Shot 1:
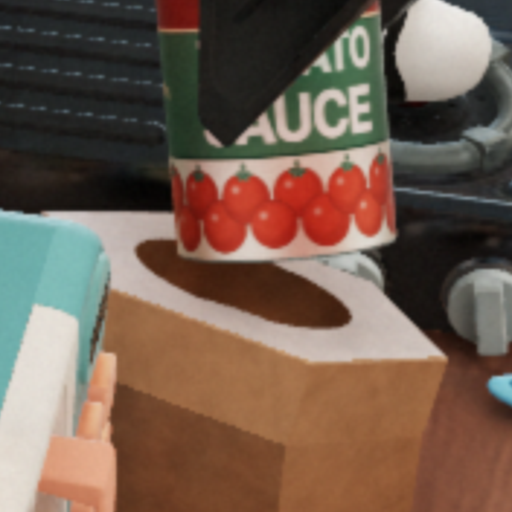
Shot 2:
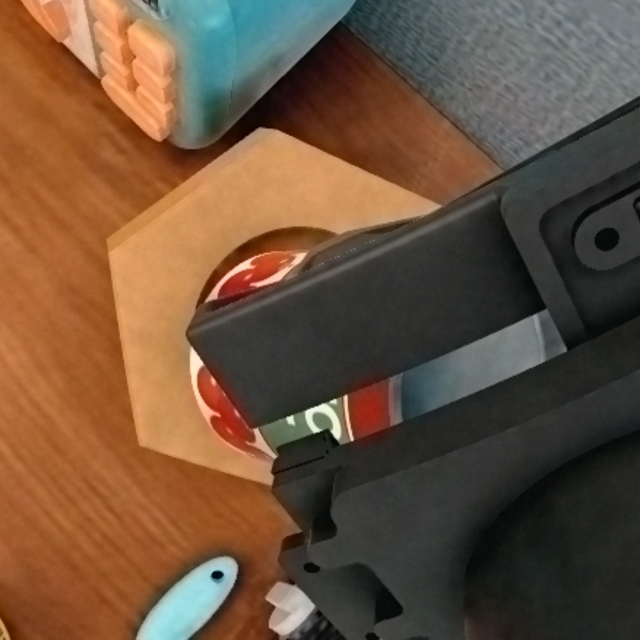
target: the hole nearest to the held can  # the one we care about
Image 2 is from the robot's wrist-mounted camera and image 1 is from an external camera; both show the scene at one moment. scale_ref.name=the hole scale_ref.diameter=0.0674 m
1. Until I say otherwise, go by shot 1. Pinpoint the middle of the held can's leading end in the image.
[287, 246]

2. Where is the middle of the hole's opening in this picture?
[243, 282]

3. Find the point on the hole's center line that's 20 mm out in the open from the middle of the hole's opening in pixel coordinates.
[263, 220]

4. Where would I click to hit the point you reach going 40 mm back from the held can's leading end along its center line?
[276, 112]

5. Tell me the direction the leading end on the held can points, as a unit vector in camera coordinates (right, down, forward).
[0.08, 0.99, 0.08]

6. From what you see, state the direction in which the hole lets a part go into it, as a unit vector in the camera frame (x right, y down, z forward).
[-0.30, 0.93, 0.21]

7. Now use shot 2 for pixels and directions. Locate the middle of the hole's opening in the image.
[296, 328]

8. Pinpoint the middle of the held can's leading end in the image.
[283, 357]

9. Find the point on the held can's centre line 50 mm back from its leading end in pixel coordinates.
[400, 371]

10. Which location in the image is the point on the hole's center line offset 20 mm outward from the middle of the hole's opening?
[315, 347]

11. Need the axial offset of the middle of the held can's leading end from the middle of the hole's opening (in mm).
15.4 mm

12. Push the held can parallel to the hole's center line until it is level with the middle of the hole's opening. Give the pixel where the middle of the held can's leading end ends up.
[271, 341]

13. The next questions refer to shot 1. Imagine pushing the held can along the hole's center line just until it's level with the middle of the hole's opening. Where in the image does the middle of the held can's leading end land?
[271, 294]

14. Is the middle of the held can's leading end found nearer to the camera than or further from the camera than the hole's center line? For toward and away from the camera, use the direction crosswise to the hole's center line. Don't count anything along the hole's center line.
nearer

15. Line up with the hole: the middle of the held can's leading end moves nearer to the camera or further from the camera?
further

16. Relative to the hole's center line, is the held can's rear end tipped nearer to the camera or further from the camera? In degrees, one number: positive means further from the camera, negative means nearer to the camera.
5.9

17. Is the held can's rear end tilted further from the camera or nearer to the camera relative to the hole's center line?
further

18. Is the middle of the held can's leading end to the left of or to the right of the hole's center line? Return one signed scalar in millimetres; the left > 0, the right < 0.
-8.9

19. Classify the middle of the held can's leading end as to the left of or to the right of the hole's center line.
right

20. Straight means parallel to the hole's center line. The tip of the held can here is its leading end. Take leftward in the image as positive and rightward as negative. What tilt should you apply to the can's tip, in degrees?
22.8°

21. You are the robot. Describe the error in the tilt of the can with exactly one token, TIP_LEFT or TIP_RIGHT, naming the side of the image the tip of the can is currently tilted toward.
TIP_RIGHT

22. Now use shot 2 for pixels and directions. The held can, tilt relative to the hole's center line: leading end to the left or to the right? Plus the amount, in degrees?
left, 20.7 degrees

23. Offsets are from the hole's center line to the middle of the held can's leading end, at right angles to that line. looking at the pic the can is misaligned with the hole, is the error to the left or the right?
to the left
